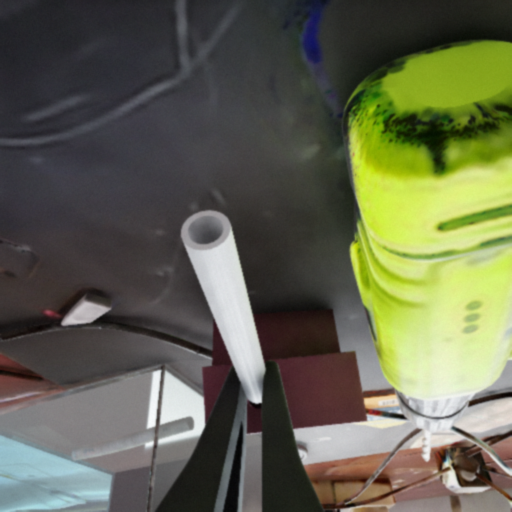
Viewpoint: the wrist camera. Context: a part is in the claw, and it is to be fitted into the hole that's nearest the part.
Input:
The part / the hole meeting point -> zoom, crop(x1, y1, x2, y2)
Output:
crop(210, 330, 310, 430)
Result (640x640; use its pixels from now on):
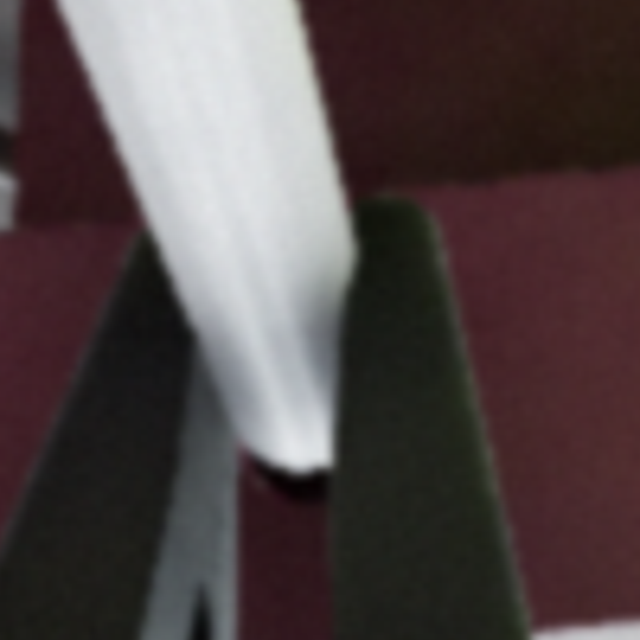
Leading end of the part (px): (304, 386)
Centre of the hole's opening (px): (311, 418)
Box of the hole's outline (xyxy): [230, 334, 391, 504]
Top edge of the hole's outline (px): (311, 334)
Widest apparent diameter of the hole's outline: 170 px
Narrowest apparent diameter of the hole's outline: 160 px
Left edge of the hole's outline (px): (230, 418)
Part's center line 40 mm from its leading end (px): (191, 36)
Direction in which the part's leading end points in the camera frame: [0.10, 0.57, 0.82]
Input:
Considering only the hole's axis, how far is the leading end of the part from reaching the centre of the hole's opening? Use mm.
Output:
Unclear from nearly end-on: roughly 11 to 28 mm. A side view would help.
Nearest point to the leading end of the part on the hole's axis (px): (301, 397)
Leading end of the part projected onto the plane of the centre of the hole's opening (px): (314, 409)
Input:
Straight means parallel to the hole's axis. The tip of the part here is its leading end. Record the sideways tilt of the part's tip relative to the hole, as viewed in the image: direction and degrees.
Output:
Right, 5°
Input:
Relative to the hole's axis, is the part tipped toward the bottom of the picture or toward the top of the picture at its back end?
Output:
Up
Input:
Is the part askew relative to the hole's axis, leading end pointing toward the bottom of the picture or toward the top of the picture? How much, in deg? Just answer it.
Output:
Down, 15°
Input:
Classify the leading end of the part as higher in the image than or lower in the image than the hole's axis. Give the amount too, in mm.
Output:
Higher, 0.5 mm
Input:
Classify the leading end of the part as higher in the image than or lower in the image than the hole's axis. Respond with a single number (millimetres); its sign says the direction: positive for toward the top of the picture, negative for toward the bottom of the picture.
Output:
+0.5
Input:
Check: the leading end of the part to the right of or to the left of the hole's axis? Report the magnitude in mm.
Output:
Right, 0.2 mm
